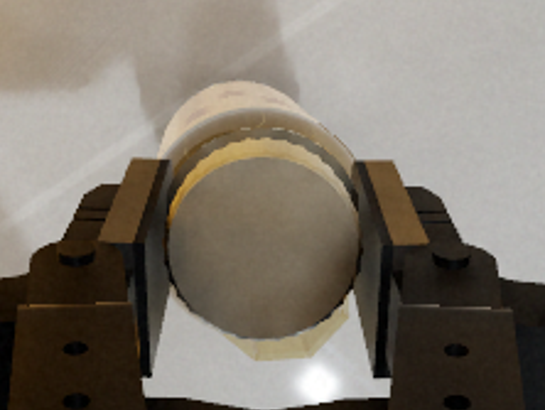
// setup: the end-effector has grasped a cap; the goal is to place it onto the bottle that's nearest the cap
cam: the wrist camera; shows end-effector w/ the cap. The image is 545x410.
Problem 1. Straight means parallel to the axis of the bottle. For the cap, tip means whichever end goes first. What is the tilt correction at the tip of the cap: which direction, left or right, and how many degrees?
Left, 3°

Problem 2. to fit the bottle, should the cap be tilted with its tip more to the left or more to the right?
left

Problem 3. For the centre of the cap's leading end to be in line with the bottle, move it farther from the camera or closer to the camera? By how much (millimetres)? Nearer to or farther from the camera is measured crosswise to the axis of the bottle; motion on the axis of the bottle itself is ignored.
16 mm farther

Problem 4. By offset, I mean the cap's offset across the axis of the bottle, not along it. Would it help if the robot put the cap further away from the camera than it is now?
Yes

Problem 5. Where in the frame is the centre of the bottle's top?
(280, 296)

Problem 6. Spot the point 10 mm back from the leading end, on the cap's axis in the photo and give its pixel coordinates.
(262, 240)

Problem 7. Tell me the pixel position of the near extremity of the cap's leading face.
(234, 130)

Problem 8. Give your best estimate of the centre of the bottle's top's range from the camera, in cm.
16.5 cm

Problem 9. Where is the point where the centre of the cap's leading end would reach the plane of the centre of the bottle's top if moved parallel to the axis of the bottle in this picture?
(258, 214)
